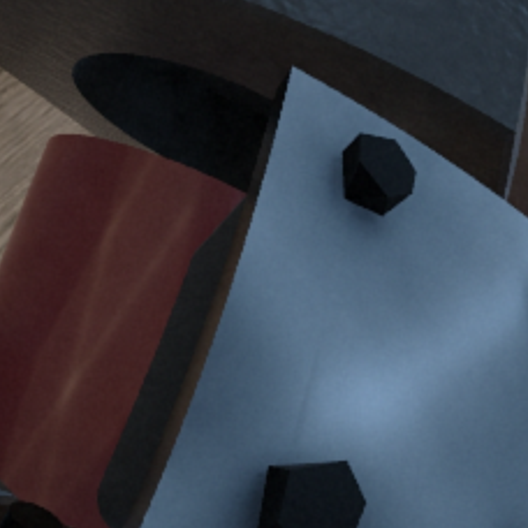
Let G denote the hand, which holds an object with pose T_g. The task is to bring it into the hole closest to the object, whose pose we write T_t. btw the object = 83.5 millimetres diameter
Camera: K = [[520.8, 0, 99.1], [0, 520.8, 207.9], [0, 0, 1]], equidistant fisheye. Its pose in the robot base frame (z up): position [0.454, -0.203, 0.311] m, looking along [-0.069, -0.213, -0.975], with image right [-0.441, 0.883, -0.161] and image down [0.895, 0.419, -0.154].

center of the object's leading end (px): [191, 214]
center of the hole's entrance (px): [223, 149]
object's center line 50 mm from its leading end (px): [109, 389]
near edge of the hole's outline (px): [250, 89]
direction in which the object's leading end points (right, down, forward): [0.43, -0.89, 0.13]
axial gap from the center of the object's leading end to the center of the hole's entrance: 17.8 mm
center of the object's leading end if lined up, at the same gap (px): [194, 211]
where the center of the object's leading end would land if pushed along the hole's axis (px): [219, 154]
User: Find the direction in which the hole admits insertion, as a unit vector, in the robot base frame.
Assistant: [-1.00, 0.00, 0.00]
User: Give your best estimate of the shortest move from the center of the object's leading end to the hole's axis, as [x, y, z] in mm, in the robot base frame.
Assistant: [0.0, 0.6, 6.5]
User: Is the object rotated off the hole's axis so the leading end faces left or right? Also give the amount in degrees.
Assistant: left, 1 degree
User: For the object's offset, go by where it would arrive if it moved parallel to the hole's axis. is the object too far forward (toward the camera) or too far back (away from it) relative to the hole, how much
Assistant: too far back, 6.5 mm
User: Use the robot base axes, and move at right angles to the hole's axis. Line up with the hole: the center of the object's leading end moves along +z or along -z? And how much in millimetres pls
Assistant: +z, 6.5 mm
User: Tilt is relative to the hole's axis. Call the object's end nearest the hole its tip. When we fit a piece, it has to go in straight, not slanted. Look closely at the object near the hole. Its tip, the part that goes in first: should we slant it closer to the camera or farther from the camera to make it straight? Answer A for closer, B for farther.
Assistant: A
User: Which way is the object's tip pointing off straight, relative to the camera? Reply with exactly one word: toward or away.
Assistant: away
